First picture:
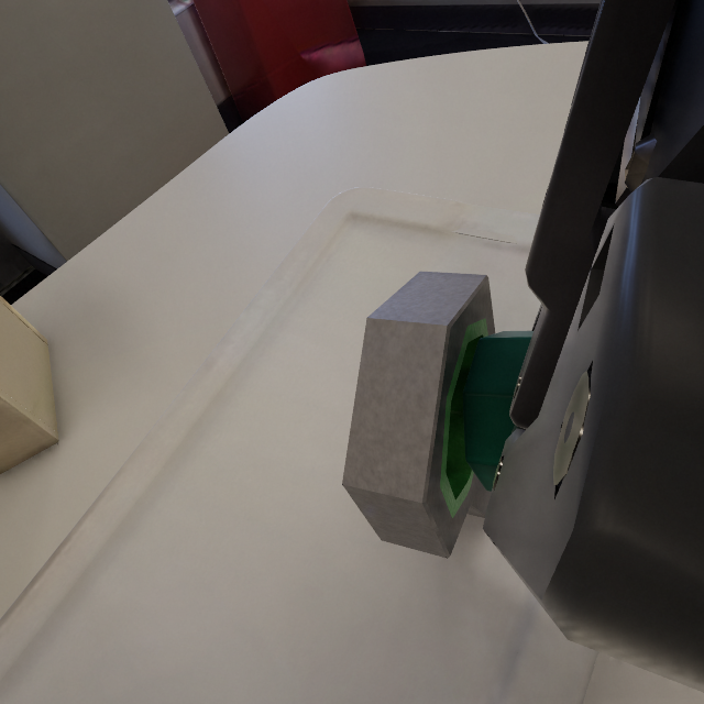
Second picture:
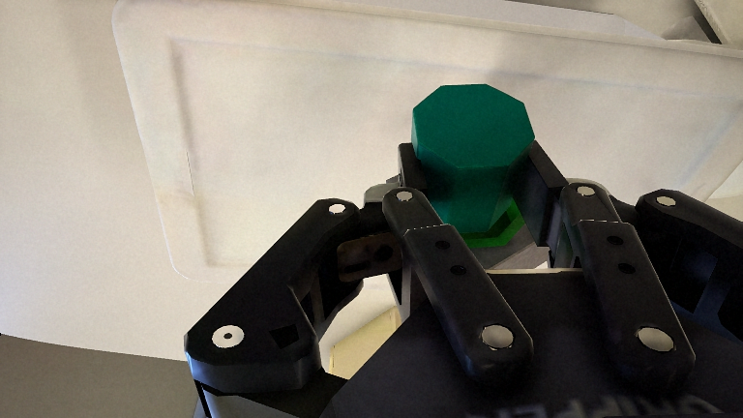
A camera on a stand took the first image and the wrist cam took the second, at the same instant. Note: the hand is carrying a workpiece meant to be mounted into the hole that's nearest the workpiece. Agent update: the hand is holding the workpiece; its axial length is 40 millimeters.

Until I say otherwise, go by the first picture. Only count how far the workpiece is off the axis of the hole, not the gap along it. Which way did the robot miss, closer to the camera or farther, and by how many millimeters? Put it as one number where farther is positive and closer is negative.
+2 mm

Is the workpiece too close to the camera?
No.

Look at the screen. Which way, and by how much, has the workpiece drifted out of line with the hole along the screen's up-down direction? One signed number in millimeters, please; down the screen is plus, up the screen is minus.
-3 mm

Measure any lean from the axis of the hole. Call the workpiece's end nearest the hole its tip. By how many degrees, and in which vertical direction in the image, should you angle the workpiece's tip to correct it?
5° up

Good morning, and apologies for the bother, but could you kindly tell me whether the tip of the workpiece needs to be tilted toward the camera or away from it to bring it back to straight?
Toward

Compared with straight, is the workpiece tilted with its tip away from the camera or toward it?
It's tilted with its tip away from the camera.

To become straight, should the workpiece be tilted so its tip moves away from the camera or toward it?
It should be tilted so its tip moves toward the camera.
